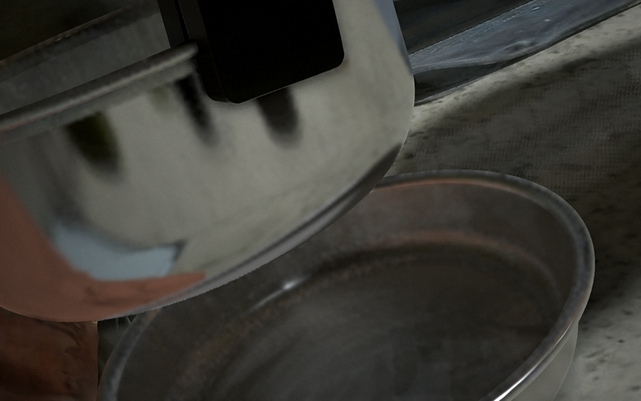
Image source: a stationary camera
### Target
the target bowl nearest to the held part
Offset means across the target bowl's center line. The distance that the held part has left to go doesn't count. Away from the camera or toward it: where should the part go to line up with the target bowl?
Away from it

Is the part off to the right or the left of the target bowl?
It's off to the left.

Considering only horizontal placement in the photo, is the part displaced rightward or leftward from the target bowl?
It's displaced leftward.

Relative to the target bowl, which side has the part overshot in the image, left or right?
Left
